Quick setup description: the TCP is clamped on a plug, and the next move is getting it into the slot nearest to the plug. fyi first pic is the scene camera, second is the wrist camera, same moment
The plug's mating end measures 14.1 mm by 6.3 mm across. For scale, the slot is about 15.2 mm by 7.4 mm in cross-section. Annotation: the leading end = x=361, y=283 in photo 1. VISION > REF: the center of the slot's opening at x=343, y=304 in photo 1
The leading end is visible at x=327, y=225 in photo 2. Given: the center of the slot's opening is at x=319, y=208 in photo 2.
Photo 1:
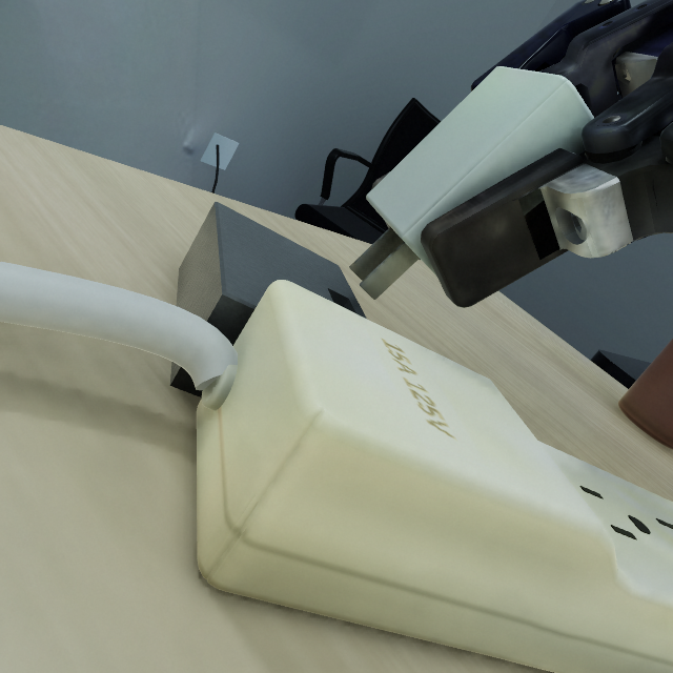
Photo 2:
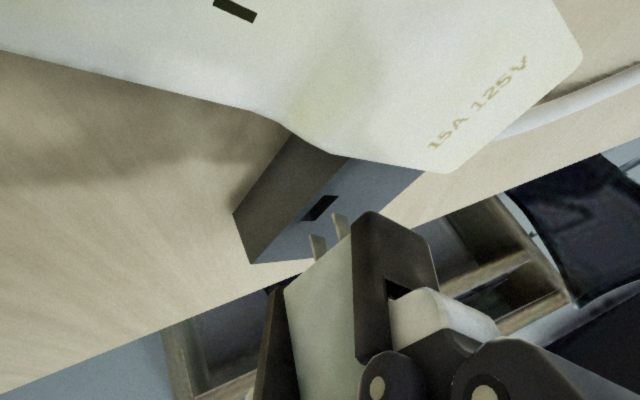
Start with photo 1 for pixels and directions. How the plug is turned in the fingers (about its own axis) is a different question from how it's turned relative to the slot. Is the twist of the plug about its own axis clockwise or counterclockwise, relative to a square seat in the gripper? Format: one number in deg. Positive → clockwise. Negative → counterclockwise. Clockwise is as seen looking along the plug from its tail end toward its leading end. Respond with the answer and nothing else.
+1
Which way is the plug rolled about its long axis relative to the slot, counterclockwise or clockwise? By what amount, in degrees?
1 degree clockwise
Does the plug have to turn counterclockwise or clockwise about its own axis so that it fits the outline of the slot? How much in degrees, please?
1 degree counterclockwise
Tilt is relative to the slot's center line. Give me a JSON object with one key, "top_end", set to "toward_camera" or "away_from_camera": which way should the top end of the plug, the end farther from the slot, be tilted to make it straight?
{"top_end": "toward_camera"}
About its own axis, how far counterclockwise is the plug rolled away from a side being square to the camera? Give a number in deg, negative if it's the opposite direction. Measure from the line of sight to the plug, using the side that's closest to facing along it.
+25
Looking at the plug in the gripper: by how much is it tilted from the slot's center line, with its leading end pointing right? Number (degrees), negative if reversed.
-13
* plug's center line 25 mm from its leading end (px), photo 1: x=431, y=216
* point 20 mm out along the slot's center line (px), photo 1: x=384, y=242
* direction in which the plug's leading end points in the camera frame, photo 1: [-0.72, 0.67, 0.19]
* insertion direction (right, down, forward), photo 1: [-0.52, 0.79, 0.31]
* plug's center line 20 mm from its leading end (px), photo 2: x=341, y=279
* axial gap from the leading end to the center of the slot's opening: 7.6 mm
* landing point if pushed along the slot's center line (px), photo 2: x=318, y=207
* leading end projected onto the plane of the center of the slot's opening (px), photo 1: x=346, y=306
